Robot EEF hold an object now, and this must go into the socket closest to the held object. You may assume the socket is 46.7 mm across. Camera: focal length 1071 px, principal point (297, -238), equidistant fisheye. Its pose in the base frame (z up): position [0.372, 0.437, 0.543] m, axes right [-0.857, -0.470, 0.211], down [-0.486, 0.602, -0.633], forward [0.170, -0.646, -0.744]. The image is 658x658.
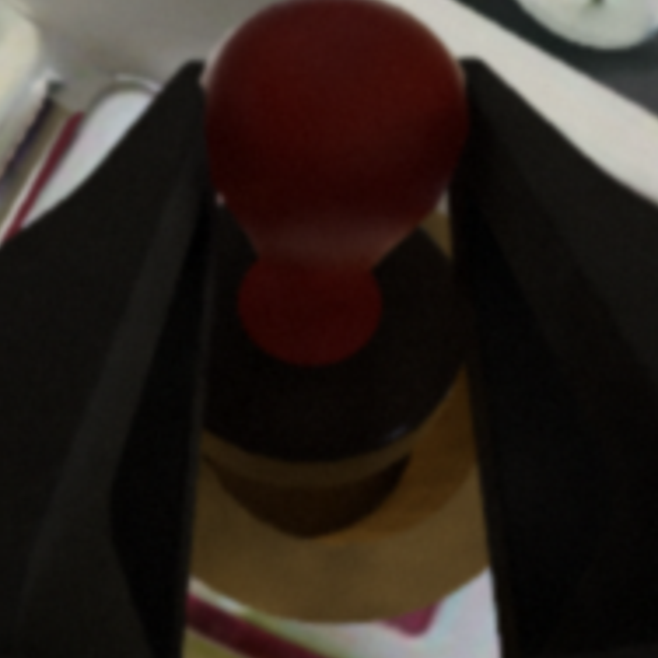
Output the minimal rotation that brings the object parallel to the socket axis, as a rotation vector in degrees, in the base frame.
[-8, -15, 0]
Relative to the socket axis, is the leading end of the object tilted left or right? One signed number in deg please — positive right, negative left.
9
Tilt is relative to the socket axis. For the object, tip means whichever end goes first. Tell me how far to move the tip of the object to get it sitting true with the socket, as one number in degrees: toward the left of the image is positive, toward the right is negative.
9°
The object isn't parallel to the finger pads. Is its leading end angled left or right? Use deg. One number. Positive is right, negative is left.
-3
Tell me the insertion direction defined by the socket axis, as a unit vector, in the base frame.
[0.00, 0.00, -1.00]
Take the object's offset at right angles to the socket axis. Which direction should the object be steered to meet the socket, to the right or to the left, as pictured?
It should be steered to the right.
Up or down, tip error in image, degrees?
Down 14°
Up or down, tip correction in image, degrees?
Up 14°
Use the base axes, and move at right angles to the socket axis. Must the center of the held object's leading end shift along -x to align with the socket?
Yes
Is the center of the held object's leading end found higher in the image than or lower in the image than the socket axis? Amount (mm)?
6 mm higher
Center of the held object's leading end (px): (303, 350)
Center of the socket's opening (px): (345, 398)
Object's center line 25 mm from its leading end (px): (313, 275)
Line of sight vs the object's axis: 23°
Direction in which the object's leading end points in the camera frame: [-0.05, 0.82, 0.58]
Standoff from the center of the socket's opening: 9 mm
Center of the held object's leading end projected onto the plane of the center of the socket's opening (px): (290, 359)
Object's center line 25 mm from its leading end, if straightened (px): (347, 321)
